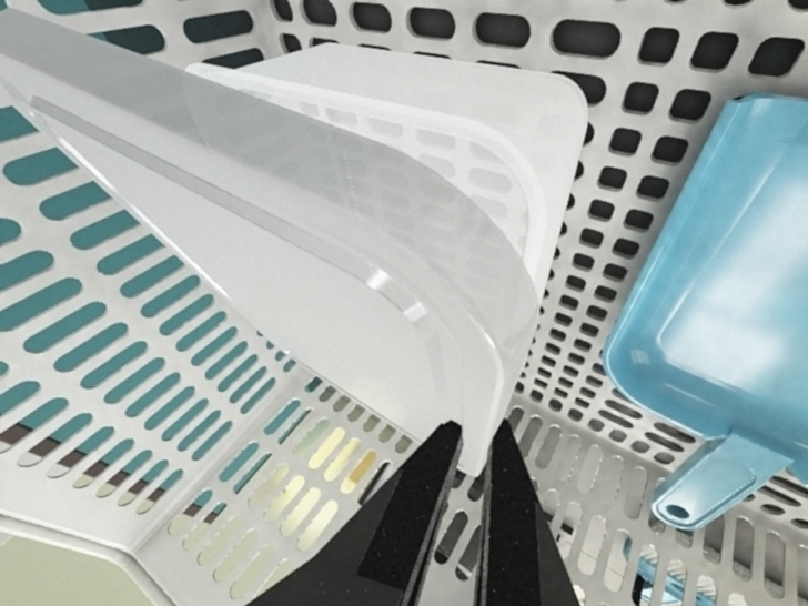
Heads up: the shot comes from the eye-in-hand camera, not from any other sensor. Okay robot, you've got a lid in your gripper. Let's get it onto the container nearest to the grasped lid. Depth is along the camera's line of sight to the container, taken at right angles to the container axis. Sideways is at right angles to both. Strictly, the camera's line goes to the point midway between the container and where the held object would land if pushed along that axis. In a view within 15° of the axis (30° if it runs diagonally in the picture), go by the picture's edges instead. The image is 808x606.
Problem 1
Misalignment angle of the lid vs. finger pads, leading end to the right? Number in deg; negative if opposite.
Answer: +19
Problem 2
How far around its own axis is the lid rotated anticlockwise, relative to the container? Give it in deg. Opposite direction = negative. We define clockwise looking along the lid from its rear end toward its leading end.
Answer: -5
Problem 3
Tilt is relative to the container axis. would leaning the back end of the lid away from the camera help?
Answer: no
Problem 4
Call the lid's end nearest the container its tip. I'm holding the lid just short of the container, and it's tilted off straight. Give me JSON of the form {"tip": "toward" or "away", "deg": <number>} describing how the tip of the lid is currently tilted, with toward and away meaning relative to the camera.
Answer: {"tip": "toward", "deg": 9}
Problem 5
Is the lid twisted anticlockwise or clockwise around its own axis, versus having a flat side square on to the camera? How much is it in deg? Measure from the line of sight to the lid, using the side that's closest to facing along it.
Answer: Anticlockwise, 31 degrees
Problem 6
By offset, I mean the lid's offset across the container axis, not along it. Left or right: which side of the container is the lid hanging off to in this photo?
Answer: left
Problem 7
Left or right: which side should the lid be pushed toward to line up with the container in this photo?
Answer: right
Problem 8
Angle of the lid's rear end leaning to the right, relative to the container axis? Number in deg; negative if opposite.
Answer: +5
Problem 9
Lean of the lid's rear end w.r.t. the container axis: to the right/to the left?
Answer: Right
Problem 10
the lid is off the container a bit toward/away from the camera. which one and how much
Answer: toward, 15.8 mm
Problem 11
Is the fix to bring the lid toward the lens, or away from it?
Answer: Away from the lens, 15.8 mm.
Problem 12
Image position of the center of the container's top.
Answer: [369, 313]
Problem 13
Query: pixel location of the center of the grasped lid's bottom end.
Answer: [333, 324]
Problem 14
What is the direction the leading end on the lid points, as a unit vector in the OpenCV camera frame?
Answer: [0.54, -0.76, 0.35]
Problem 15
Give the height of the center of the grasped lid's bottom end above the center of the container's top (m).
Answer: 0.0223 m
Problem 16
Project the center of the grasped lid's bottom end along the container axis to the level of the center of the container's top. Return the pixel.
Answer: [367, 290]
